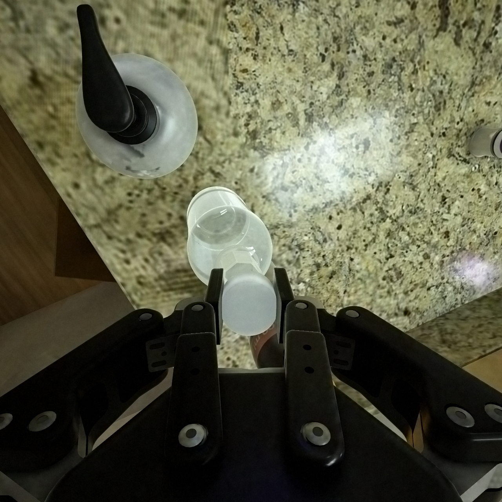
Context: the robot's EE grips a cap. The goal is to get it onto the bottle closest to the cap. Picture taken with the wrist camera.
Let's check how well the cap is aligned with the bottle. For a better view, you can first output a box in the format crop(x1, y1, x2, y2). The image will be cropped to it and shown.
crop(200, 240, 300, 340)
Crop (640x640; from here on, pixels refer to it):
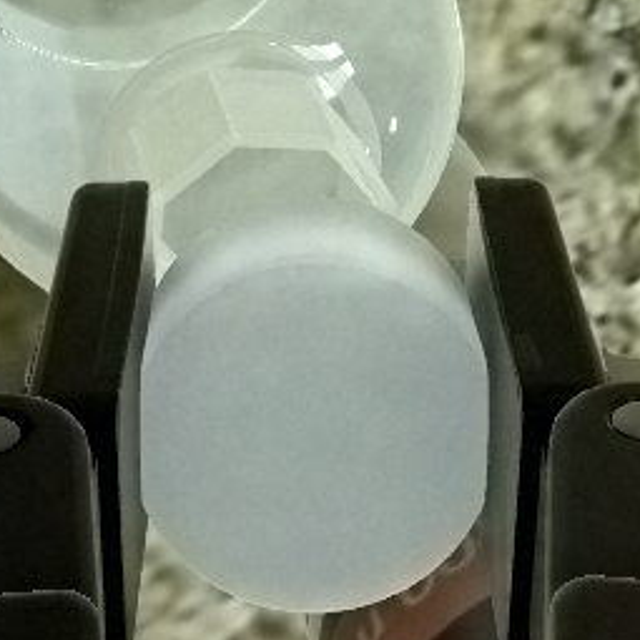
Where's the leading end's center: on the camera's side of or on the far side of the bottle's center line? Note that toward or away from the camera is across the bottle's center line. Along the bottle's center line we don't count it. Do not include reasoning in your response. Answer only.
Far side
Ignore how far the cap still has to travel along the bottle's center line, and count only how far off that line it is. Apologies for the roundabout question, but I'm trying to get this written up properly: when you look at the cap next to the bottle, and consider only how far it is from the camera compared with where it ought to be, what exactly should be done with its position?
Move it closer to the camera
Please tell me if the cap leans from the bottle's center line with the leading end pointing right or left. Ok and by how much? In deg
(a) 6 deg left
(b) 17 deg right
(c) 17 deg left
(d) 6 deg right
d
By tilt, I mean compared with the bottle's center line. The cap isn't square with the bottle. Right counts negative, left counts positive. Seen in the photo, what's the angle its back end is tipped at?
6°
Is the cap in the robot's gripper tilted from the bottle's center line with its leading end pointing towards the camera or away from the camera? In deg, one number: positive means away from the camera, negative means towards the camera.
13
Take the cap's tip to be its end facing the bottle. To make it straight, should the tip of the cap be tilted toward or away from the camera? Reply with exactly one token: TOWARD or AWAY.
TOWARD
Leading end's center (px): (310, 362)
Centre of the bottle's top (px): (269, 250)
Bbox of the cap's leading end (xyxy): [137, 195, 480, 524]
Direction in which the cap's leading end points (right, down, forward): [-0.03, -0.18, 0.98]
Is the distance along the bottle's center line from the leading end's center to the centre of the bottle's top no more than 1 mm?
No
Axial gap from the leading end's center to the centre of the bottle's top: 9.6 mm
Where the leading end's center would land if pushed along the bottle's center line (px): (289, 310)
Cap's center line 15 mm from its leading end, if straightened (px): (347, 457)
